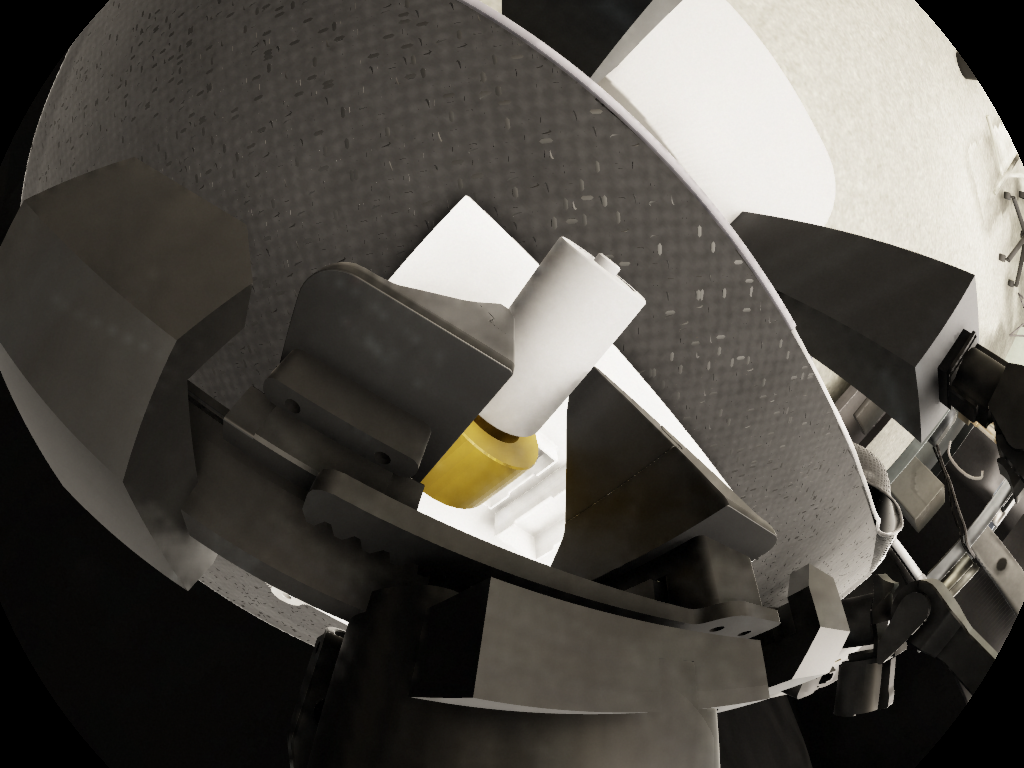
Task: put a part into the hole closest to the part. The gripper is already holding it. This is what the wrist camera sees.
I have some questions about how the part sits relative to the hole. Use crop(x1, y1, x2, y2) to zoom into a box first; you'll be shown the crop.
crop(390, 210, 730, 550)
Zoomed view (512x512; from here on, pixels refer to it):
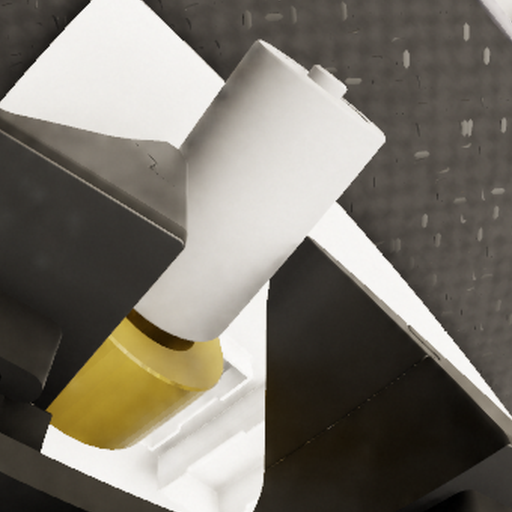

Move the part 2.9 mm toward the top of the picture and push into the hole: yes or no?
No. Swing the part's rear end 10 degrees toward the bottom of the picture and 7 degrees away from the viewer, pivoting on its leading end. Then make that move, and slide it straight in.
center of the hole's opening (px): [145, 291]
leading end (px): [165, 291]
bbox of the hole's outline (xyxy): [91, 237, 195, 351]
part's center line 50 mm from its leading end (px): [298, 118]
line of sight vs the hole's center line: 67 degrees
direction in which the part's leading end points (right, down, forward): [-0.55, 0.72, 0.42]
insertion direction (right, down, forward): [-0.71, 0.63, 0.31]
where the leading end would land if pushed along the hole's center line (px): [153, 301]
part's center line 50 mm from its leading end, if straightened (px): [330, 145]
